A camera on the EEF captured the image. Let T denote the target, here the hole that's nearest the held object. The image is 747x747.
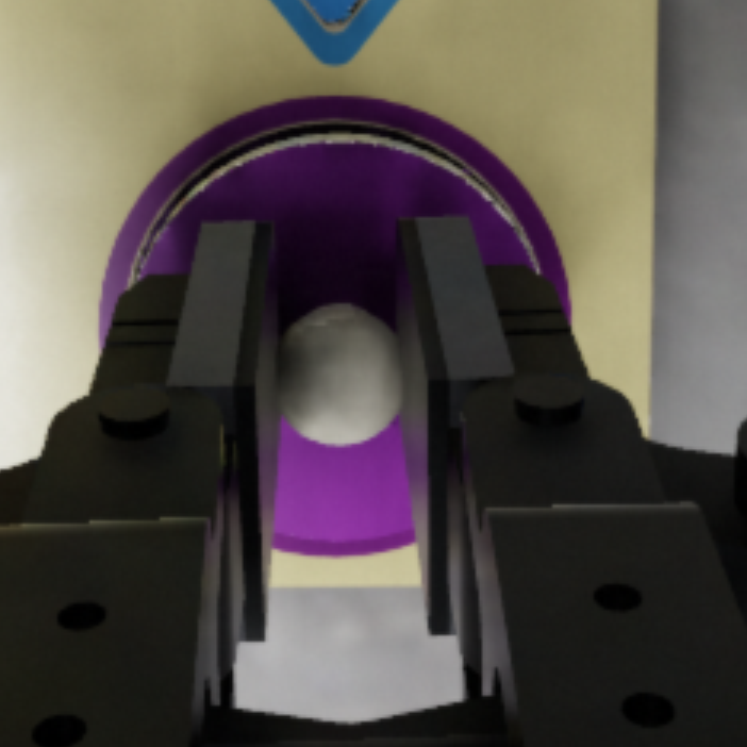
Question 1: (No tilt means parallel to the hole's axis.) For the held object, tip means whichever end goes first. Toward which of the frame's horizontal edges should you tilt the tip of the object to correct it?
Toward the bottom edge
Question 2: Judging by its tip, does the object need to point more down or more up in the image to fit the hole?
down
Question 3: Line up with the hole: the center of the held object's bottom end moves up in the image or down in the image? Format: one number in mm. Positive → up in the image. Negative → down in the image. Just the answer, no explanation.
0
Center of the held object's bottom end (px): [339, 335]
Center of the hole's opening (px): [336, 330]
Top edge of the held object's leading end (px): [338, 132]
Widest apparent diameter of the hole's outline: 418 px
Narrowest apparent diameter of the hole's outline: 401 px
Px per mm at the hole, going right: 9.7
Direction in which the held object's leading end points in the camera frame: [-0.02, -0.22, 0.98]
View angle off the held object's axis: 20 degrees
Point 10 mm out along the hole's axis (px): [335, 356]
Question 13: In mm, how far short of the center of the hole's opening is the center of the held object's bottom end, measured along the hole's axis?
Hard to tell when looking along the axis: probably 0 to 7 mm. A side view would help.
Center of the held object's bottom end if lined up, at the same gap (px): [335, 339]
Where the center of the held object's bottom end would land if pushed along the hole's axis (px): [339, 326]
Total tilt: 5 degrees
